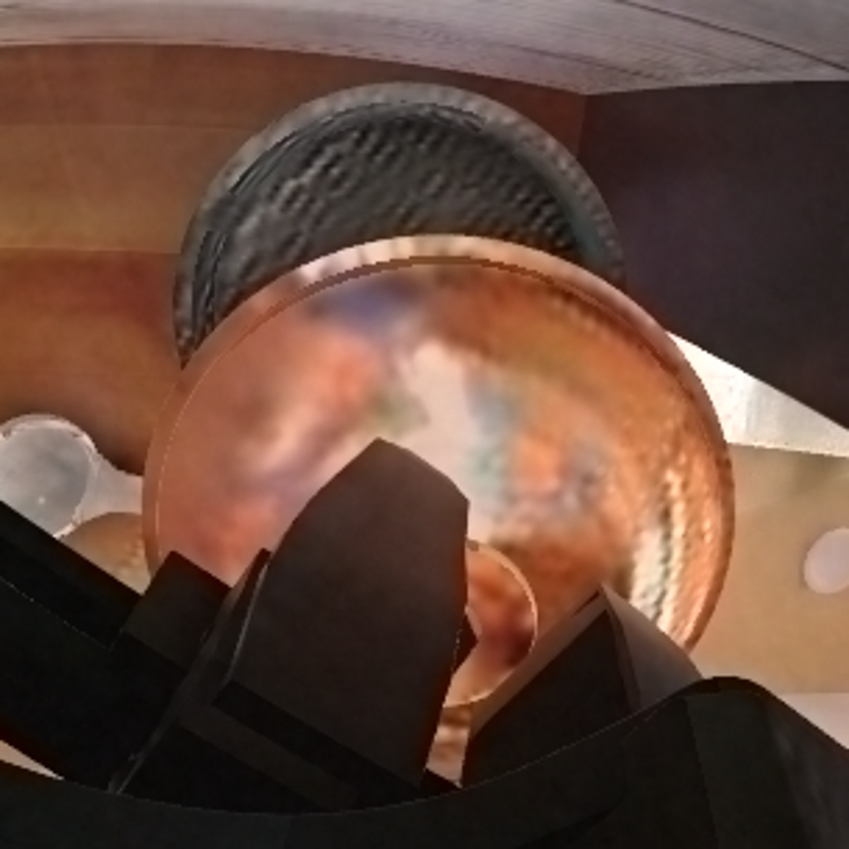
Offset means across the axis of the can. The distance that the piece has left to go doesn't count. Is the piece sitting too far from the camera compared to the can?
Yes
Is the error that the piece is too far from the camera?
Yes
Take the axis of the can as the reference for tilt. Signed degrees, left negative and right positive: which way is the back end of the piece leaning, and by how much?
-4°
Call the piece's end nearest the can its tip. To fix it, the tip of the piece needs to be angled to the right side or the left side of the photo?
It needs to be angled to the left side.
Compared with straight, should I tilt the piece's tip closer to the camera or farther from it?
Closer to the camera.
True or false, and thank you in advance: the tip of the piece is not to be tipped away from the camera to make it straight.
True
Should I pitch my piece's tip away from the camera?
No.
